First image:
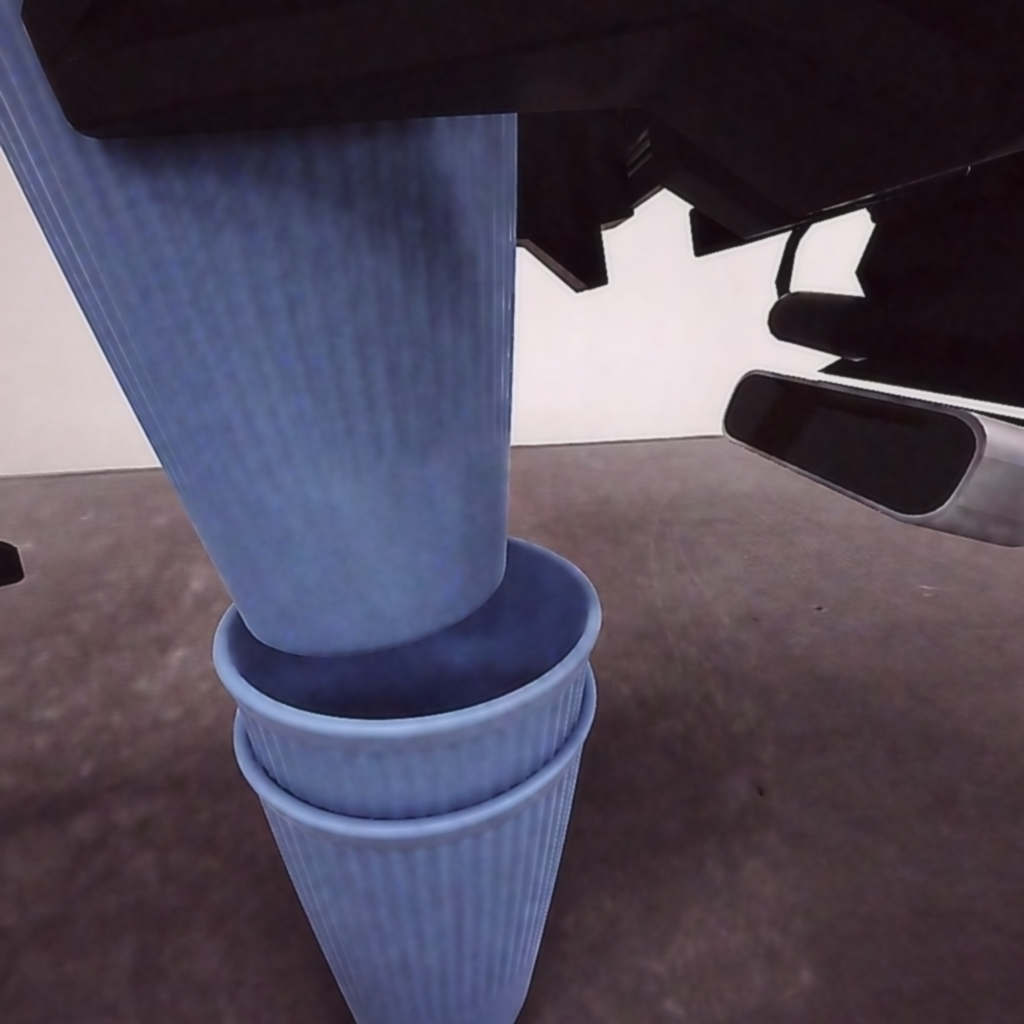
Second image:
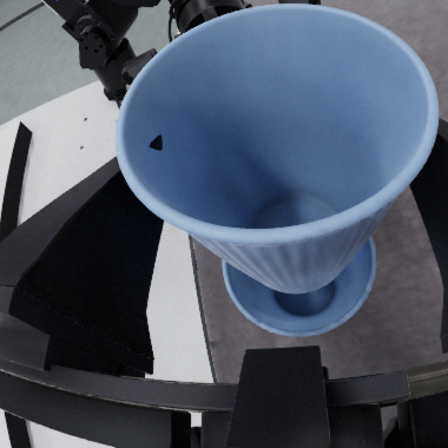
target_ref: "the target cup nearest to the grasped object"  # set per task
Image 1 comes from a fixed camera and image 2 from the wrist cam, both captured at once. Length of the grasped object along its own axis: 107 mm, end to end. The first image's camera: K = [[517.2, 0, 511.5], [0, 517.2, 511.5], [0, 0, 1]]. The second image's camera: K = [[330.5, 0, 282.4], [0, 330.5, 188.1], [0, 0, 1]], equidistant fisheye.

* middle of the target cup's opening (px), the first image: (417, 596)
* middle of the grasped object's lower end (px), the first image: (382, 581)
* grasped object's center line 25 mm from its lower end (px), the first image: (359, 475)
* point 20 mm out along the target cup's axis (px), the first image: (412, 514)
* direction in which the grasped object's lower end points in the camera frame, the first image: [0.10, 0.93, 0.36]
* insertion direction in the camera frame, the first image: [0.00, 0.94, 0.35]
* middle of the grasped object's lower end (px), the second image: (296, 241)
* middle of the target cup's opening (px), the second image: (298, 257)
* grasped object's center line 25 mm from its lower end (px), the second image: (293, 221)
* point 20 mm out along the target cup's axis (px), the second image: (296, 248)
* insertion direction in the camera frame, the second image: [0.09, 0.42, 0.90]
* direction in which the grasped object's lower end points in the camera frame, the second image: [0.10, 0.50, 0.86]
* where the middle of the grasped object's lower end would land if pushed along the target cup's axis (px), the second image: (297, 243)
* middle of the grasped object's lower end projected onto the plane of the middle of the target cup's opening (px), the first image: (383, 598)
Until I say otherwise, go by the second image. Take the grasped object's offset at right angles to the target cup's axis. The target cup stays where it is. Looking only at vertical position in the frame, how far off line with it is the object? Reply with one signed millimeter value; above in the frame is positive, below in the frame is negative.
+7.6 mm
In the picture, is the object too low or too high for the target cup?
It's too high in the picture.
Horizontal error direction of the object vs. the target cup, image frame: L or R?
L
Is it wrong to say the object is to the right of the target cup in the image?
Yes
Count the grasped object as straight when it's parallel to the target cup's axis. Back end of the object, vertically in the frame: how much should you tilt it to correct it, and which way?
6°, down
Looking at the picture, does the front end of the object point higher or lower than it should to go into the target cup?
lower
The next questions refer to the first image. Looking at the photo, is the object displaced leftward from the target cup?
Yes
